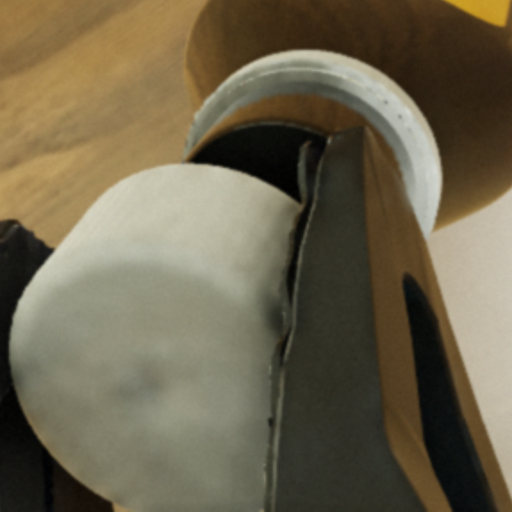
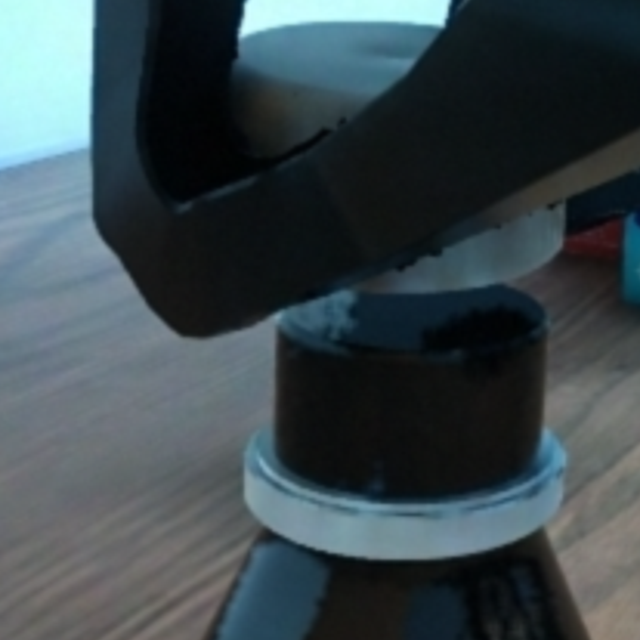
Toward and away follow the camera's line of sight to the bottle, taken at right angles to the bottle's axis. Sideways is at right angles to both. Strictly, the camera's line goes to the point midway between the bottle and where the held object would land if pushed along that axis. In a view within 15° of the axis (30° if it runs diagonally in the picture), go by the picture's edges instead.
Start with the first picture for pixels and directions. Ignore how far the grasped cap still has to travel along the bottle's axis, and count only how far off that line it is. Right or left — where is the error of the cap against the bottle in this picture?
Left
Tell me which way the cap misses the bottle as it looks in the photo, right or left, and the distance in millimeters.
Left, 2 millimeters
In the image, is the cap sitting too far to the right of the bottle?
No
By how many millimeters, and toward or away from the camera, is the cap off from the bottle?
6 mm away from the camera.
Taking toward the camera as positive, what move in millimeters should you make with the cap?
6 mm
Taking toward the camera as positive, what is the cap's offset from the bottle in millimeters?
-6 mm
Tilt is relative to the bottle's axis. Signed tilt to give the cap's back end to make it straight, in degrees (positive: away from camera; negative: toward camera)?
-5°
